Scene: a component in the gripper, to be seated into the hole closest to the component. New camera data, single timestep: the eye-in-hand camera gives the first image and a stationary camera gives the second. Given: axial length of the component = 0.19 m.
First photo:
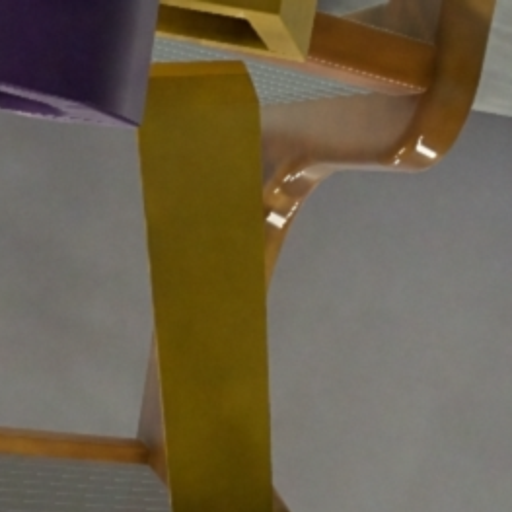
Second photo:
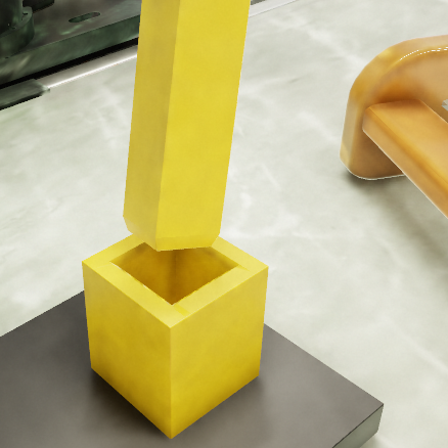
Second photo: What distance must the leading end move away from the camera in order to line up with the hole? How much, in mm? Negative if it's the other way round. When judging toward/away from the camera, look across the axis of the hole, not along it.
-2

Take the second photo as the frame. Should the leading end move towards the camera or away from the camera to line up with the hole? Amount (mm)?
towards, 2 mm

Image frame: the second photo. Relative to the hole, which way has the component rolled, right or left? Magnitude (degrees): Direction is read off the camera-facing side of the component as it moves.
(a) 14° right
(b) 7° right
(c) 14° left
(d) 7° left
c

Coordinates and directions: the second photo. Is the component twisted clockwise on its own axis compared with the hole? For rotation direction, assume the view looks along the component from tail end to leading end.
yes

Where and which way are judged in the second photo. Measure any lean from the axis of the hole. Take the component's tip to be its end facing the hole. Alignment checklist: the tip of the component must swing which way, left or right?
right

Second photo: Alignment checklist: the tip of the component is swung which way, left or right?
left

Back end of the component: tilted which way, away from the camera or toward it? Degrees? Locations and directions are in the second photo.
Away from the camera, 19°

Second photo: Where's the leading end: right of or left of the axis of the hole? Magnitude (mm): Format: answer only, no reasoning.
left, 1 mm
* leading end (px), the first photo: (194, 67)
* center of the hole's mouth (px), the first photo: (183, 22)
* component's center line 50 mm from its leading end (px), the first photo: (218, 447)
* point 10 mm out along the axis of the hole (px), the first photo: (169, 113)
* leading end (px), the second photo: (168, 238)
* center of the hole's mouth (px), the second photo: (173, 262)
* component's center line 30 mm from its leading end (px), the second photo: (186, 83)
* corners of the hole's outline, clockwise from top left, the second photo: (112, 261), (175, 227), (236, 264), (171, 304)
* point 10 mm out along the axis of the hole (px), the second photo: (173, 221)
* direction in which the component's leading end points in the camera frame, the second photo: [-0.08, 0.95, 0.29]
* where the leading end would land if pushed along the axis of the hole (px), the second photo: (169, 257)
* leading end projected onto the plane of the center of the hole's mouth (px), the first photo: (200, 26)
